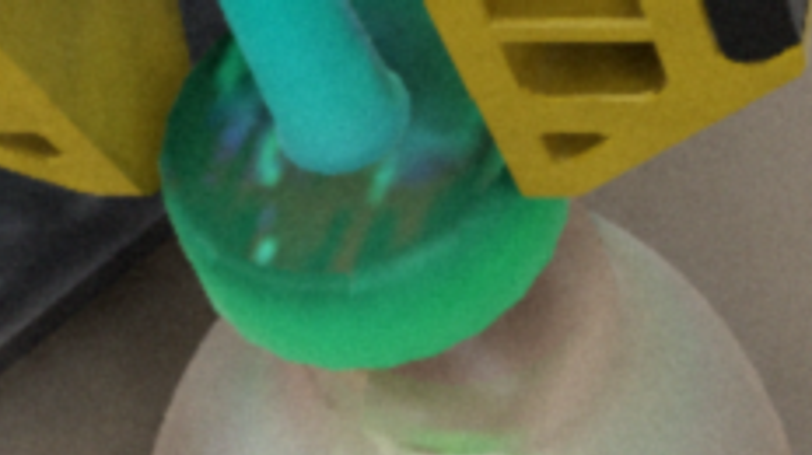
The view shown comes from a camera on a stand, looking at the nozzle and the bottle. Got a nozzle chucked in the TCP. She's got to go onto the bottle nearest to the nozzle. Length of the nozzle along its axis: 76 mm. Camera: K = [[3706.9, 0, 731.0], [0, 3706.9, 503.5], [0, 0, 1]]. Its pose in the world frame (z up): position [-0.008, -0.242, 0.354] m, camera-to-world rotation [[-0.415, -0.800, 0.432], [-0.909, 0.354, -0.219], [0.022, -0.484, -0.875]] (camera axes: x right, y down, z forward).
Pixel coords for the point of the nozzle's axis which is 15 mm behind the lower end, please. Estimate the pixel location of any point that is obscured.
[335, 101]

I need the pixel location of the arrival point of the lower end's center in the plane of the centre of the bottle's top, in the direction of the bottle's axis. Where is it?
[387, 249]

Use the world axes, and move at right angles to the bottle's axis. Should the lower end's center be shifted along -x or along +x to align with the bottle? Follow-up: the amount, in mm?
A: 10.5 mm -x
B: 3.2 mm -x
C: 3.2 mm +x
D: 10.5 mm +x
B

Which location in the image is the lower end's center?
[382, 208]

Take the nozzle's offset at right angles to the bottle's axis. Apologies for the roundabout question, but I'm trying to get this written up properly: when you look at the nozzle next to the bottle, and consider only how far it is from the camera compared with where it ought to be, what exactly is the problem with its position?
It's too far from the camera

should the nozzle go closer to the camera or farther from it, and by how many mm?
closer to the camera, 1.6 mm

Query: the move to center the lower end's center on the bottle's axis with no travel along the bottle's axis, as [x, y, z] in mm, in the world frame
[-3.2, -4.8, 0.0]

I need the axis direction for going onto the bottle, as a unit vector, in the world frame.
[0.00, 0.00, -1.00]

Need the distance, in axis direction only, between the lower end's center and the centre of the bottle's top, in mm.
6.1

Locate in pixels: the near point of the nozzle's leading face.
[395, 371]

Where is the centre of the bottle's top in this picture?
[455, 259]

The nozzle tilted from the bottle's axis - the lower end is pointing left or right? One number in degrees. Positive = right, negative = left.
11

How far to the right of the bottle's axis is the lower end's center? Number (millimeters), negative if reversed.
-5.6

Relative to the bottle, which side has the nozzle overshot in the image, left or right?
Left

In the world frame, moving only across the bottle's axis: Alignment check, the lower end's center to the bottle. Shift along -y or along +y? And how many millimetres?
4.8 mm -y

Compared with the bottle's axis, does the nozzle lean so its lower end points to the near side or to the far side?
near side
